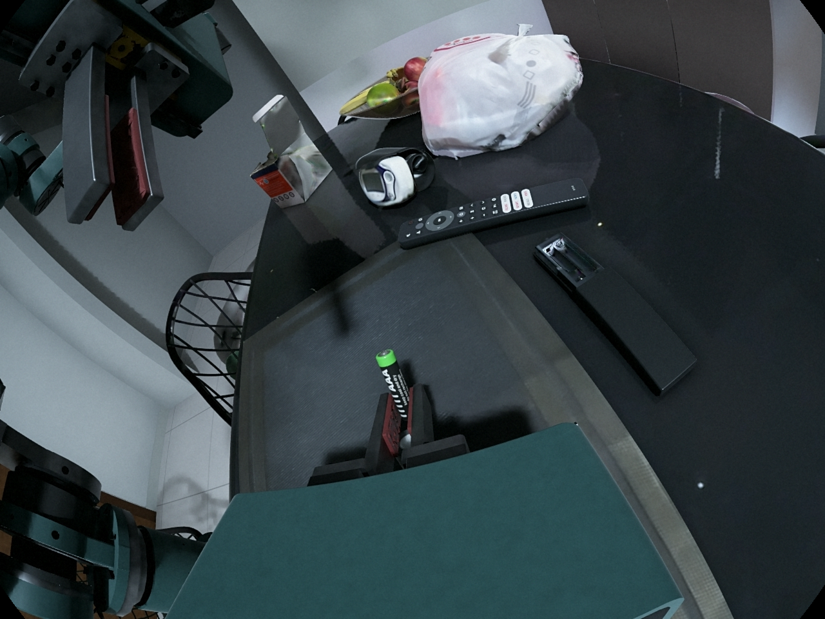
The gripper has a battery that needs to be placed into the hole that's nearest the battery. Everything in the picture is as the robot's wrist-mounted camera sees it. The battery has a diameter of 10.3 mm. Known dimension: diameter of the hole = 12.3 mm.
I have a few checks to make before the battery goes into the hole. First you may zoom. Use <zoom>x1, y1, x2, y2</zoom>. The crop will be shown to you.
<zoom>340, 350, 470, 480</zoom>
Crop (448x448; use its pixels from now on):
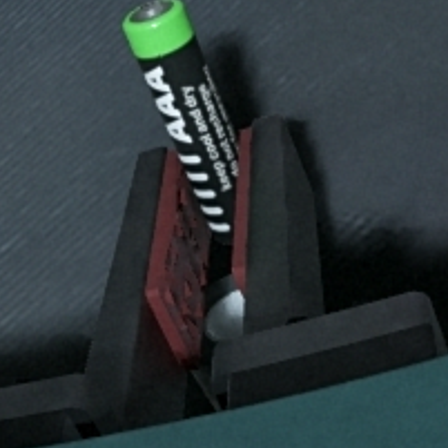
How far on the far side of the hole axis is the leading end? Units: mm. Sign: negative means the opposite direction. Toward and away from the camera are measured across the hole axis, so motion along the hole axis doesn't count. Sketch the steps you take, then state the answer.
Leading end at (242, 228), hole at (239, 314)
Gap along the axis ≈ 14.3 mm
Pushed straight in, it lands at (274, 286)
Its miss has a component of 8.0 px away from the camera
Scale that way ≈ 3.34 px/mm
Offset = 8.0 / 3.34 = 2.4 mm
Answer: +2.4
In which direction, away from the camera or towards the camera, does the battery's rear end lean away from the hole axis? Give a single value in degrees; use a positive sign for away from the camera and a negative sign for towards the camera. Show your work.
Leading end at (242, 228)
30 mm back along its center line: (180, 82)
If it were straight, that would be at (168, 92)
The difference has a component of 4.1 px away from the camera
At about 2.72 px/mm, that's 4.1 / 2.72 = 1.5 mm
Its rear end leans asin(1.5 / 30) = 3° that way, so its leading end points towards the camera
Answer: +3
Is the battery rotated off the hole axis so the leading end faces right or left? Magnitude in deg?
5° left
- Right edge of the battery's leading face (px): (269, 216)
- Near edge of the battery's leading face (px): (250, 241)
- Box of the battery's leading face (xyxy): [214, 211, 270, 246]
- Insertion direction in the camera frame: [0.39, 0.87, 0.30]
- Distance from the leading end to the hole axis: 8.2 mm
